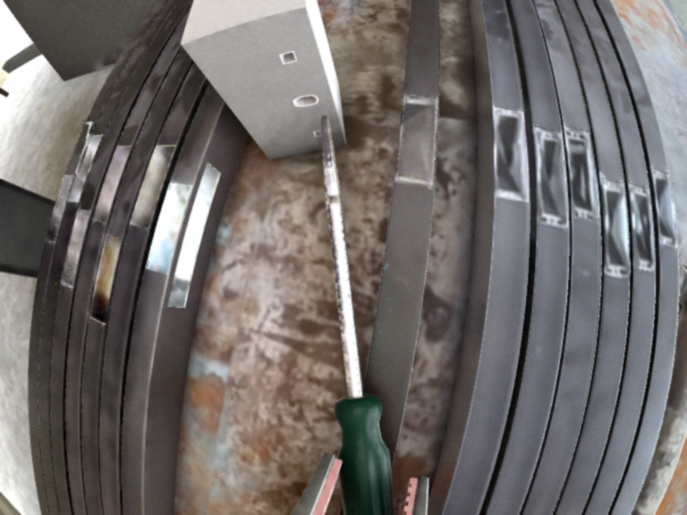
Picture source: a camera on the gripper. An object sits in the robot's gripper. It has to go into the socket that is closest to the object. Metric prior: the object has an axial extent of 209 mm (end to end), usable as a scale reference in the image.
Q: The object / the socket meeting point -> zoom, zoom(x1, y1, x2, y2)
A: zoom(290, 80, 390, 180)
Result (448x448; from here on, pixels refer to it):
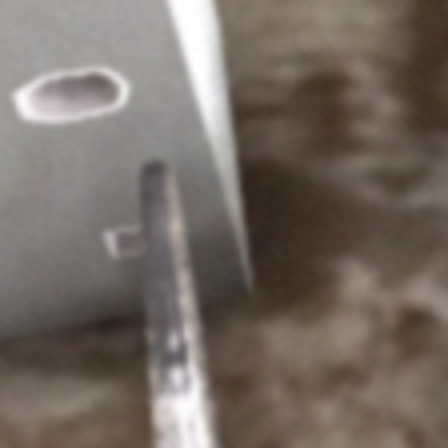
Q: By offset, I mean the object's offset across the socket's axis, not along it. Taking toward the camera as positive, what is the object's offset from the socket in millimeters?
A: -2.2 mm
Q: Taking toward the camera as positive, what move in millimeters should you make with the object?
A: 2.2 mm
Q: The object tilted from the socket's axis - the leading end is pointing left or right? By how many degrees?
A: left, 1°
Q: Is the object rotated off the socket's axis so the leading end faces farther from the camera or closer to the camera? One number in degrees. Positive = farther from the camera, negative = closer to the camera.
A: 2
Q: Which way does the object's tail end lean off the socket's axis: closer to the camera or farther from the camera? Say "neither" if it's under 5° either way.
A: neither
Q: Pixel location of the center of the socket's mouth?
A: (72, 96)
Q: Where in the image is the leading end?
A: (155, 162)
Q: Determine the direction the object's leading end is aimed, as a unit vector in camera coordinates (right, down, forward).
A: [-0.11, -0.97, 0.22]
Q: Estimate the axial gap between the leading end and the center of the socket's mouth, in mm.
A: 8.5 mm
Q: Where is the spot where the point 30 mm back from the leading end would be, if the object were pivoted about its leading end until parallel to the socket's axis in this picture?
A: (179, 407)
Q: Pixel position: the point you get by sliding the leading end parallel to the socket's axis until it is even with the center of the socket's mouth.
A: (150, 101)
